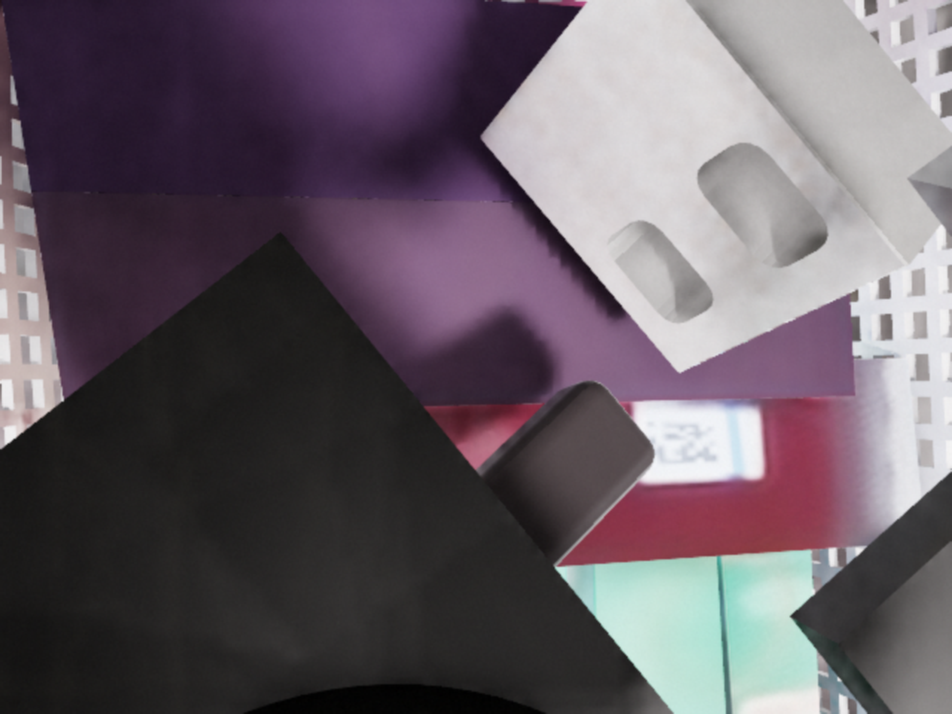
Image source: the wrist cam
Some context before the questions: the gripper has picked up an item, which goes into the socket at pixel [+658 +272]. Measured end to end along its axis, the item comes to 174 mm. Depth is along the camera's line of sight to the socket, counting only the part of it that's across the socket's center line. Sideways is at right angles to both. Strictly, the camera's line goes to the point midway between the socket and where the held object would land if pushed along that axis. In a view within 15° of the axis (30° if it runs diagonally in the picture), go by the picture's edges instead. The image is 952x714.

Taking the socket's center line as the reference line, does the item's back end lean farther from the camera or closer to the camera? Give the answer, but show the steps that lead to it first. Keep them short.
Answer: Leading end at [615, 417]
20 mm back along its center line: [555, 476]
If it were straight, that would be at [558, 478]
The difference has a component of 1.5 px farther from the camera
At about 2.31 px/mm, that's 1.5 / 2.31 = 0.6 mm
Its back end leans asin(0.6 / 20) = 2° that way, so its leading end points closer to the camera
Answer: farther
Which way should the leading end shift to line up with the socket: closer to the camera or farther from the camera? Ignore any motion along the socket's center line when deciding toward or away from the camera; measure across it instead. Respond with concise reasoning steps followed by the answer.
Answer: Leading end at [615, 417], socket at [658, 272]
Gap along the axis ≈ 23.0 mm
Pushed straight in, it lands at [674, 354]
Its miss has a component of 49.2 px farther from the camera
Scale that way ≈ 2.97 px/mm
Offset = 49.2 / 2.97 = 16.6 mm
Answer: closer
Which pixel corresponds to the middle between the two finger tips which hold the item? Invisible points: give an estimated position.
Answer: [372, 654]
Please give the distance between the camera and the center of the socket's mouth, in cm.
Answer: 19.7 cm
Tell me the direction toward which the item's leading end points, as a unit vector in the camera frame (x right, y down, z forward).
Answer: [0.68, -0.57, 0.46]
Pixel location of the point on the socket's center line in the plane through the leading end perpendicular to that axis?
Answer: [595, 334]
